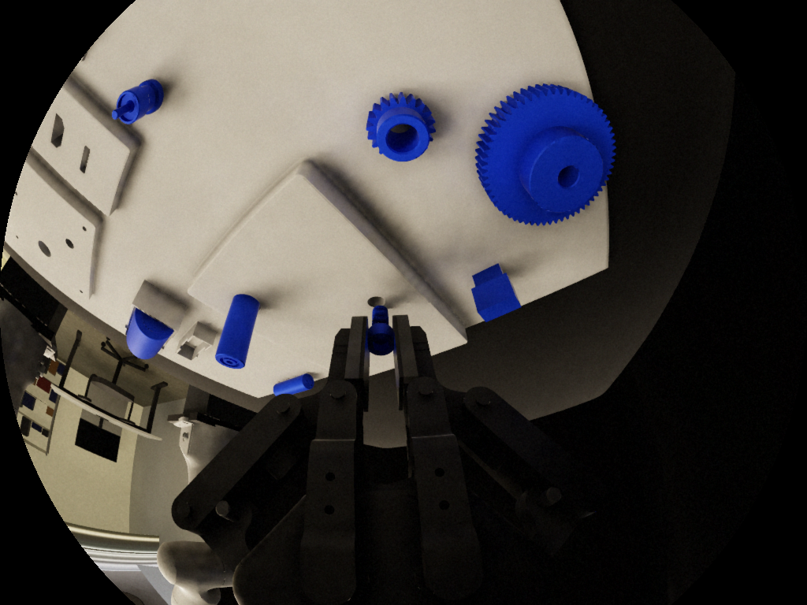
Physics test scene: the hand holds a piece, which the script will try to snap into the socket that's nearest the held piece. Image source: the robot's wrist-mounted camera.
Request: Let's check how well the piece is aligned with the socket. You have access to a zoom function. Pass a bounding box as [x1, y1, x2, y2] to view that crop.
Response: [350, 280, 450, 380]
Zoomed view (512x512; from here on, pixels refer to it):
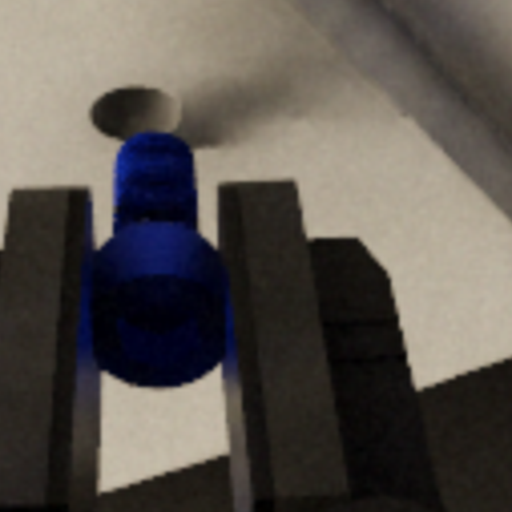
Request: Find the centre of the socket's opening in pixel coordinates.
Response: (135, 115)
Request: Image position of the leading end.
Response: (154, 162)
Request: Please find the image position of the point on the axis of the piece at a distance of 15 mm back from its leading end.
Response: (156, 245)
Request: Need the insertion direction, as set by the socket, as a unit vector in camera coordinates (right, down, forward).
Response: [-0.07, -0.79, 0.61]
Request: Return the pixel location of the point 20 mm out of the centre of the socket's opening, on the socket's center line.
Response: (138, 284)
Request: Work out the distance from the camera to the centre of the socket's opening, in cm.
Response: 14.5 cm
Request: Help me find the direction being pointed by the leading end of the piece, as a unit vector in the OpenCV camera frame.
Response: [-0.08, -0.49, 0.87]
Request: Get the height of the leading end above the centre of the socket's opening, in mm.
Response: 3.6
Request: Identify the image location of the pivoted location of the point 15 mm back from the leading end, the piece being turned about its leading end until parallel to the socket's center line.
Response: (158, 289)
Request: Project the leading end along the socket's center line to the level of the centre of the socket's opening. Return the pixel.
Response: (154, 134)
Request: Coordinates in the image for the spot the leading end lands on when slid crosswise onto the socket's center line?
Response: (135, 143)
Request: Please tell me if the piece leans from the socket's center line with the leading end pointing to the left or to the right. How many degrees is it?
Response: 0.3 degrees right
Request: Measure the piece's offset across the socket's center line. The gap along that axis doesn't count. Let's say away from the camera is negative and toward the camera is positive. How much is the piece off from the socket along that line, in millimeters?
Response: -3.3 mm
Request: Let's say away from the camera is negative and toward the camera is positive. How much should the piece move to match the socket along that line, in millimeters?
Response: +3.3 mm
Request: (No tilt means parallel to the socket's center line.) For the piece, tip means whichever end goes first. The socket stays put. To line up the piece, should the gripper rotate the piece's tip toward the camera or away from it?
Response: Rotate the tip 23.1° toward the camera.
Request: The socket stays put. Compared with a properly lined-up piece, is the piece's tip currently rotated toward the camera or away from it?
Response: The tip is rotated 23.1° away from the camera.
